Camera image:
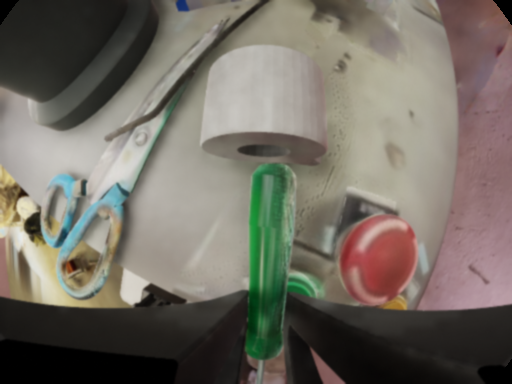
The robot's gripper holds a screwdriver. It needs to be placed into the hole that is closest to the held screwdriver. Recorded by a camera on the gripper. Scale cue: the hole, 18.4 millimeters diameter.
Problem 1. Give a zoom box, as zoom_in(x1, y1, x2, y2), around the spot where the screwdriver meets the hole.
zoom_in(160, 60, 430, 330)
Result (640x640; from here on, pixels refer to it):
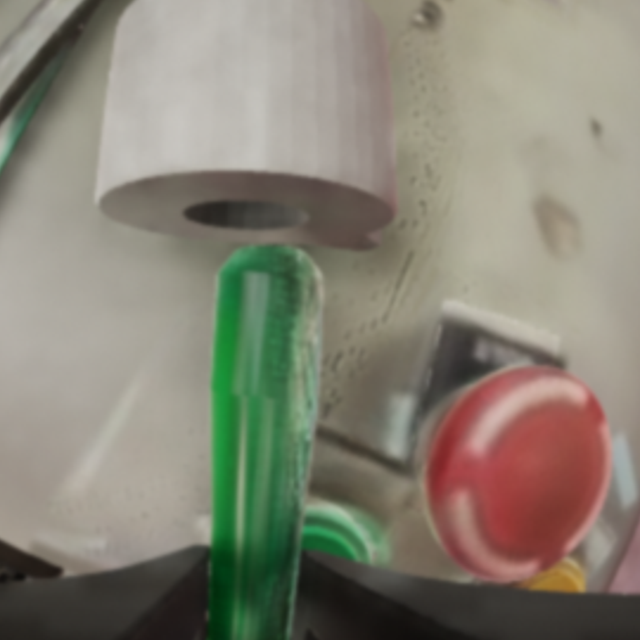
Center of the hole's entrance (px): (245, 216)
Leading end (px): (271, 247)
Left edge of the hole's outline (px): (182, 215)
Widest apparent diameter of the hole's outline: 126 px
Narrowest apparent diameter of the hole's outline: 29 px
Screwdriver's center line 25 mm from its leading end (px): (262, 422)
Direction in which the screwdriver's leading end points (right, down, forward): [0.05, -1.00, 0.03]
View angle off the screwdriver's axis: 80°
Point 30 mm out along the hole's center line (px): (237, 423)
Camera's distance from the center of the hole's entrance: 7.3 cm
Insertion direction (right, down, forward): [0.04, -1.00, 0.04]
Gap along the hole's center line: 5 mm
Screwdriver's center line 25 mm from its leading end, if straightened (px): (263, 422)
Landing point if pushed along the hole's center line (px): (272, 216)
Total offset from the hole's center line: 4 mm
